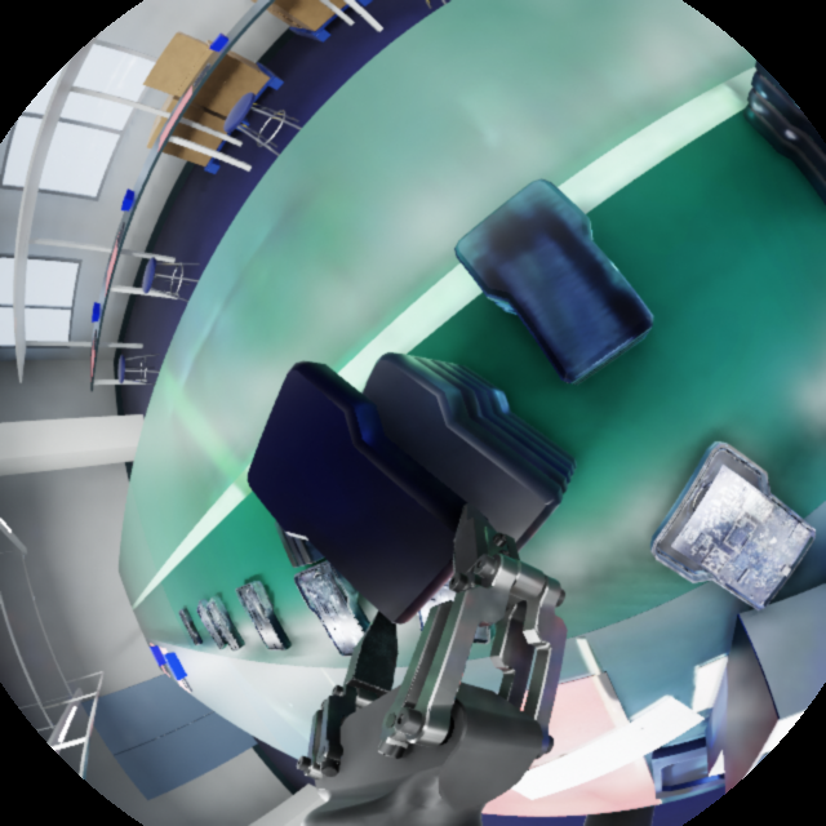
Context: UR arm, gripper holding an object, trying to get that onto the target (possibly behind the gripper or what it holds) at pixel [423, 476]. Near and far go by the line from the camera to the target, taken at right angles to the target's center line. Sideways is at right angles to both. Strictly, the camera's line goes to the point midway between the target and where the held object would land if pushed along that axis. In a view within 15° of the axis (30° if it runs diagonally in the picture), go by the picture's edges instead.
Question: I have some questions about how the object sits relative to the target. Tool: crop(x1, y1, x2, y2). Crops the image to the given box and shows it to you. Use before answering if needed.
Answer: crop(220, 190, 690, 660)
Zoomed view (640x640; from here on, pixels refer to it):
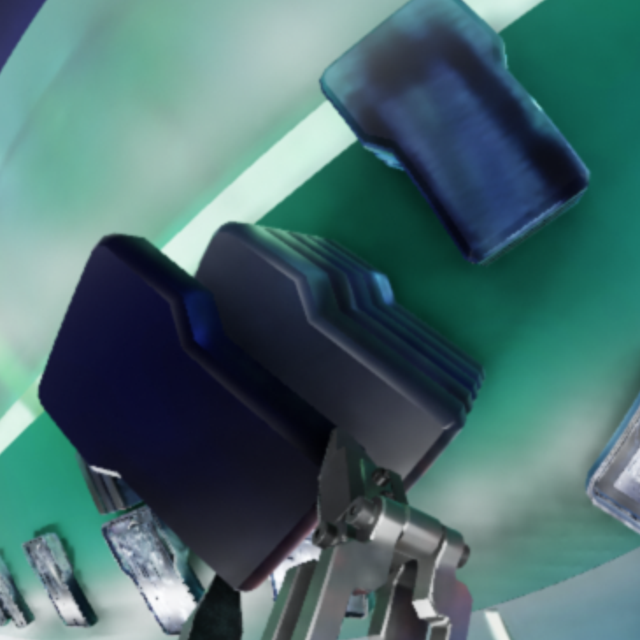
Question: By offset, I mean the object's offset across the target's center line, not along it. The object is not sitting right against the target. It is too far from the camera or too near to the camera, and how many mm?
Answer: Too far from the camera, by 30.1 mm.
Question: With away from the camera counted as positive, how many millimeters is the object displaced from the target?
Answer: 30.1 mm
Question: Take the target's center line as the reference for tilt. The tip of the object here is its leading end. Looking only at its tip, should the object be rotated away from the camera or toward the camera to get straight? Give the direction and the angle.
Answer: Toward the camera, 5°
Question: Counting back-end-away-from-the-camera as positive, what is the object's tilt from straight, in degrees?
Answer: -5 degrees
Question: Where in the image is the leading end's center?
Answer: (187, 411)
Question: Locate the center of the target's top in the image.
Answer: (277, 390)
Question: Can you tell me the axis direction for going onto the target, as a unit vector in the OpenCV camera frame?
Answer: [0.53, -0.04, 0.85]
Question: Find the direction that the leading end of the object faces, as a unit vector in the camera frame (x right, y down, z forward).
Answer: [0.45, -0.02, 0.89]
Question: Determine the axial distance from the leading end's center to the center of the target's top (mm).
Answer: 26.1 mm
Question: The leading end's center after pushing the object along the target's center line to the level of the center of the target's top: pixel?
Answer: (223, 399)
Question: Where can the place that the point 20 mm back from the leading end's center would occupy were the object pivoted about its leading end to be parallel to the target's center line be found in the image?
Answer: (155, 422)
